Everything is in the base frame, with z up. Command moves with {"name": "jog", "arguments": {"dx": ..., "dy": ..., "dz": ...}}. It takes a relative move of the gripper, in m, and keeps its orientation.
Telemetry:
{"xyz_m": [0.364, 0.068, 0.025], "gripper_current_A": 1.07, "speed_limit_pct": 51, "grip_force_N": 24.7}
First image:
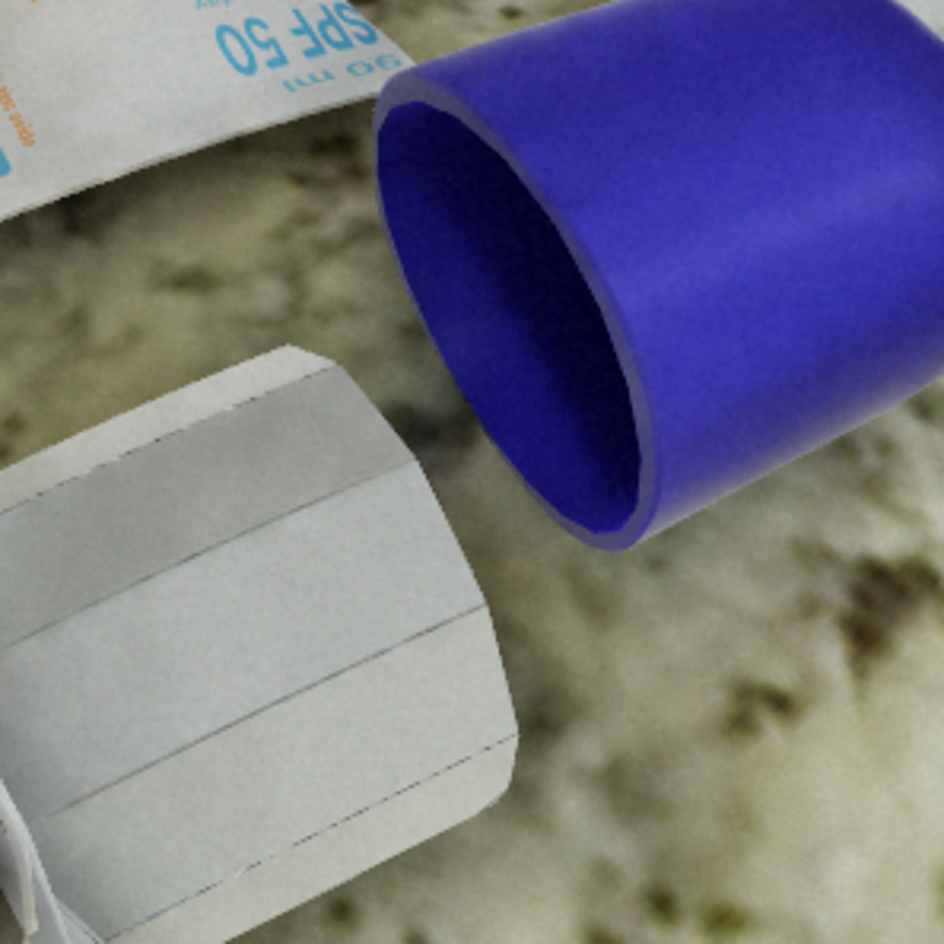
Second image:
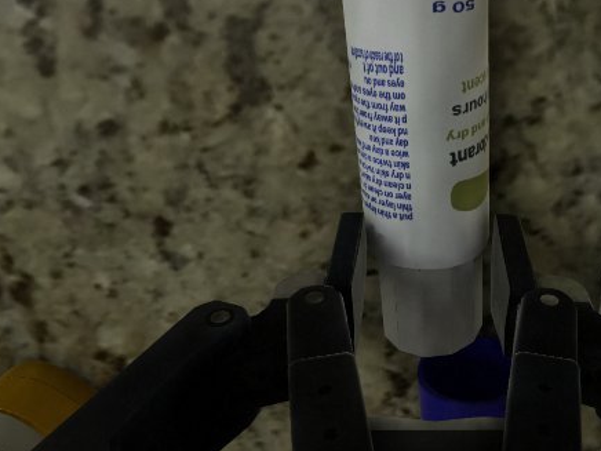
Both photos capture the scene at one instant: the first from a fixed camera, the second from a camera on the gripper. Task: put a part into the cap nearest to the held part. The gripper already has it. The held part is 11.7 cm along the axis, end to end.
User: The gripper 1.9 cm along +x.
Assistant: {"name": "jog", "arguments": {"dx": 0.019, "dy": 0.000, "dz": 0.000}}
